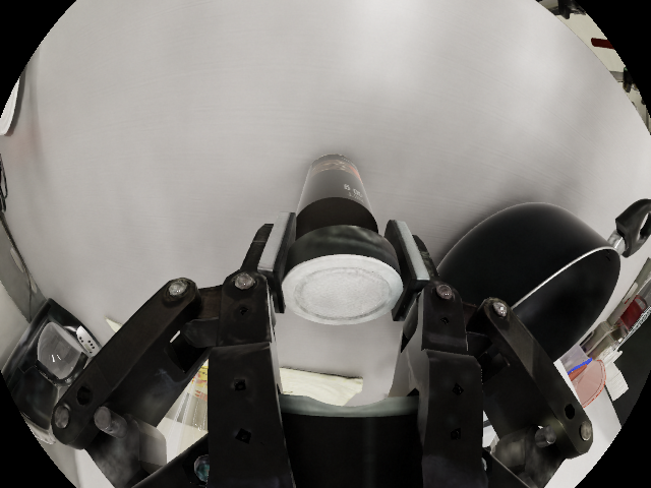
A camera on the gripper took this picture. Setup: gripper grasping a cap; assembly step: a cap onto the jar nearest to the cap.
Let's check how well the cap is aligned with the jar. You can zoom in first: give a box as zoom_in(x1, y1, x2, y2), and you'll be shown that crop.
zoom_in(260, 120, 480, 340)
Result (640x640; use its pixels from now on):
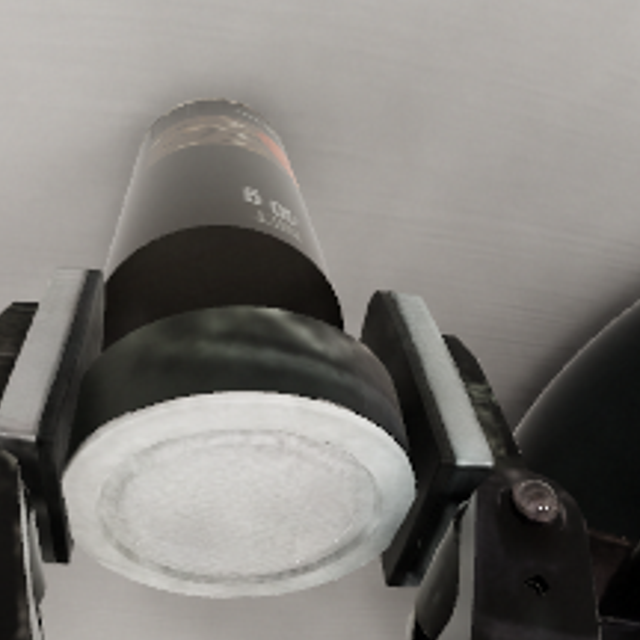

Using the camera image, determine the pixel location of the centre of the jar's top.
(217, 344)

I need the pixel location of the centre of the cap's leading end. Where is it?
(235, 431)

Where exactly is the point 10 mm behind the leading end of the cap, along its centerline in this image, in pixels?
(237, 499)

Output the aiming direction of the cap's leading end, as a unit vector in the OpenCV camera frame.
[0.02, -0.71, 0.71]

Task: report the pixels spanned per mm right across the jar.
6.4

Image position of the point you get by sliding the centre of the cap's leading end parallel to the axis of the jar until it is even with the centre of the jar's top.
(229, 323)

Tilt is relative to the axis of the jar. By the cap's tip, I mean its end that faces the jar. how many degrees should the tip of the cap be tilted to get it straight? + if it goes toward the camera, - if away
-11°

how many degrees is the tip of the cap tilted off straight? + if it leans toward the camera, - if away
+11°

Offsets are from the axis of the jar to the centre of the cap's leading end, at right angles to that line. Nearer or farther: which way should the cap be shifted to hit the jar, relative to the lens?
Farther

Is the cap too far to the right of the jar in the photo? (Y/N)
Y

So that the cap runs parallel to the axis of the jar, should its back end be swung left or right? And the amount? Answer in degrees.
1° right
